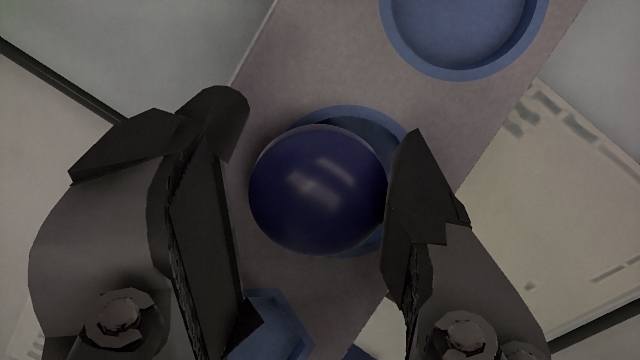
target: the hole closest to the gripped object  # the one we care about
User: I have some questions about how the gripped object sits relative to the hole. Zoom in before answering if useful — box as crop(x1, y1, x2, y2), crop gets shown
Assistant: crop(190, 0, 520, 330)
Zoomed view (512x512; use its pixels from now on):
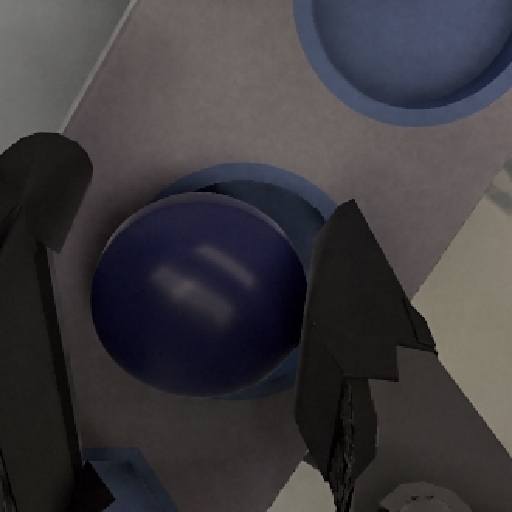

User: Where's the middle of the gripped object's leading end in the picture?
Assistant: (199, 285)

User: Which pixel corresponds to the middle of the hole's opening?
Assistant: (240, 286)

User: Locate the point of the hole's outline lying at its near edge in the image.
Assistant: (212, 184)

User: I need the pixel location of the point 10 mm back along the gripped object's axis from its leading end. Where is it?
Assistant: (199, 317)

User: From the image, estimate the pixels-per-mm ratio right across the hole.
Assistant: 6.6

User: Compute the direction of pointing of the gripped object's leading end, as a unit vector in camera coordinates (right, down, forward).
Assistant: [0.00, -0.42, 0.91]

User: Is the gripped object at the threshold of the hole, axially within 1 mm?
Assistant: no

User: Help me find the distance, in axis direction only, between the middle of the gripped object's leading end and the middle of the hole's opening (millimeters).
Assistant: 6.1 mm

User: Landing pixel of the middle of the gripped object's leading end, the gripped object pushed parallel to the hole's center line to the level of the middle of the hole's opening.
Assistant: (196, 273)

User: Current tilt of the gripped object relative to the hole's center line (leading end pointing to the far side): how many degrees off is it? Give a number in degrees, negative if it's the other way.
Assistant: -6.5

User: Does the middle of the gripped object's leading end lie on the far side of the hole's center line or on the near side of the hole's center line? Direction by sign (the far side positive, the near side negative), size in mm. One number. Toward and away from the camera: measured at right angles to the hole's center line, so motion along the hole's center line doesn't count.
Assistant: -3.8

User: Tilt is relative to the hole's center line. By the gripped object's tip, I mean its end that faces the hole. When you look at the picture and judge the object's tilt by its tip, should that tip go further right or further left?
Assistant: The tip should go further left.

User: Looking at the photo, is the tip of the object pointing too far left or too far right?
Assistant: It's pointing too far right.

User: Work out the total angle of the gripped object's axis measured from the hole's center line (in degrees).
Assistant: 8.4 deg

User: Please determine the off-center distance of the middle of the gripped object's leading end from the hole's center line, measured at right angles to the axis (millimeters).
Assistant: 6.9 mm
